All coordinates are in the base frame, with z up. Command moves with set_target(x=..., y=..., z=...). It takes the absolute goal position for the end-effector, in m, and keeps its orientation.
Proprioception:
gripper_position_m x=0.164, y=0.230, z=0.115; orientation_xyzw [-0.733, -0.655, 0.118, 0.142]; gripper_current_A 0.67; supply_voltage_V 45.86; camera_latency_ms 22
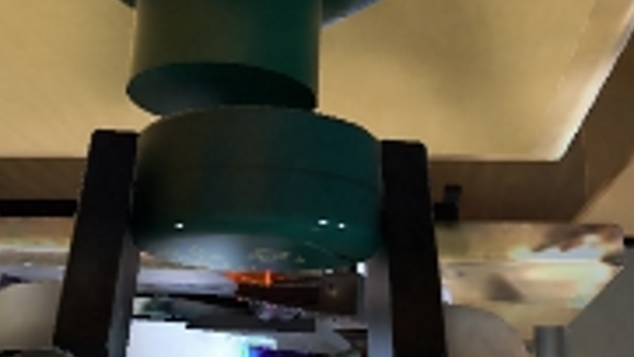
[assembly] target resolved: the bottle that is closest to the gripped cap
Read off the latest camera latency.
22 ms

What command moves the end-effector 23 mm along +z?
set_target(x=0.164, y=0.230, z=0.138)
